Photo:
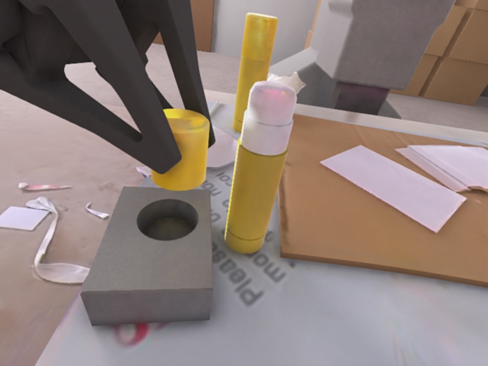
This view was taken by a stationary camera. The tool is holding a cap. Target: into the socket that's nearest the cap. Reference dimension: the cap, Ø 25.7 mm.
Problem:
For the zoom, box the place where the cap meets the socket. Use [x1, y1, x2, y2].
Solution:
[90, 90, 270, 270]
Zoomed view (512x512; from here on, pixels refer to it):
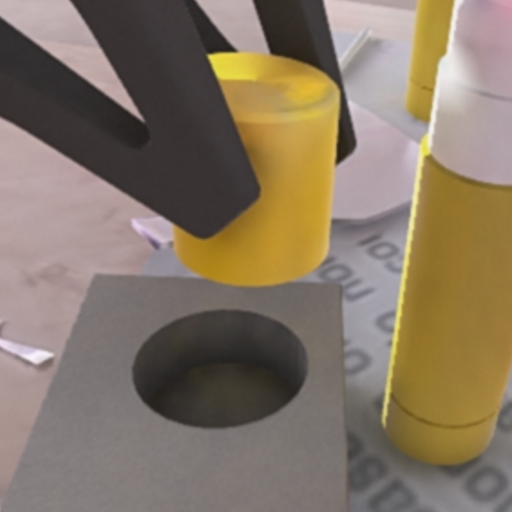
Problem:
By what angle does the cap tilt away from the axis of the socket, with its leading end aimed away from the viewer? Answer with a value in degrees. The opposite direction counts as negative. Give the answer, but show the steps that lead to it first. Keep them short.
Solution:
If it were straight, the cap would be seen about 55° from end-on
It's seen about 57° from end-on
Its top leans 57 - 55 = 2° away from the viewer, so its leading end points toward the viewer
=> -2
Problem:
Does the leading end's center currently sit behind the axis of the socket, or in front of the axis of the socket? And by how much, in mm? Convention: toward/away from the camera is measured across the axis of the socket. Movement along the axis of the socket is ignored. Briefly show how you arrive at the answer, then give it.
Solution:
Leading end at (252, 241), socket at (222, 363)
Gap along the axis ≈ 25.1 mm
Pushed straight in, it lands at (252, 350)
Its miss has a component of 12.5 px away from the viewer
Scale that way ≈ 3.67 px/mm
Offset = 12.5 / 3.67 = 3.4 mm
=> behind, 3.4 mm
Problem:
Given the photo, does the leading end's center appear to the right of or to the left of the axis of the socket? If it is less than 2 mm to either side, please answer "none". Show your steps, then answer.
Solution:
Leading end at (252, 241), socket at (222, 363)
Gap along the axis ≈ 25.1 mm
Pushed straight in, it lands at (252, 350)
Its miss has a component of 29.6 px to the right
Scale that way ≈ 5.5 px/mm
Offset = 29.6 / 5.5 = 5.4 mm
=> right
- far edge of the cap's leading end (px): (251, 203)
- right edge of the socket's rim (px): (308, 360)
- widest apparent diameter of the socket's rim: 176 px
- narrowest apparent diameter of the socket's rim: 118 px
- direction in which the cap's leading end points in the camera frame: [-0.15, 0.82, 0.55]
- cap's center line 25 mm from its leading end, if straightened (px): (253, 107)
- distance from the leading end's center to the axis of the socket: 6.4 mm
